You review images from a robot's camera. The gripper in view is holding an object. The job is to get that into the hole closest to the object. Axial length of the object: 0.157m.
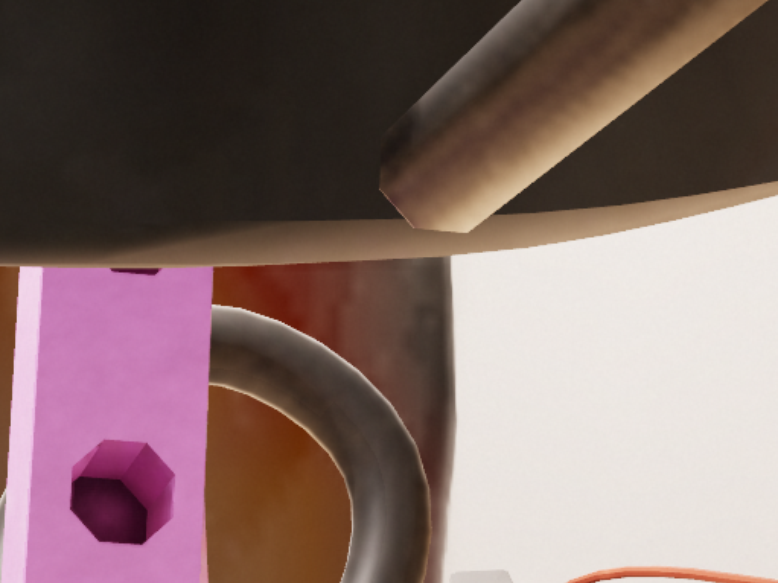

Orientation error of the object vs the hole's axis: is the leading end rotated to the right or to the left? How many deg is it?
Left, 1°
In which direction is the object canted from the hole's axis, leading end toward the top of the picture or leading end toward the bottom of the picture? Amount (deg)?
Up, 5°
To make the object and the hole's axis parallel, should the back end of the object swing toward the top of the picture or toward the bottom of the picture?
Up
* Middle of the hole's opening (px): [123, 491]
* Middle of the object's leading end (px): [438, 171]
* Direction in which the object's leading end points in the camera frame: [-0.21, 0.22, 0.95]
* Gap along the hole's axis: 167.4 mm
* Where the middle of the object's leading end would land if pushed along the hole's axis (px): [173, 496]
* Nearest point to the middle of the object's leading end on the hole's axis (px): [366, 164]
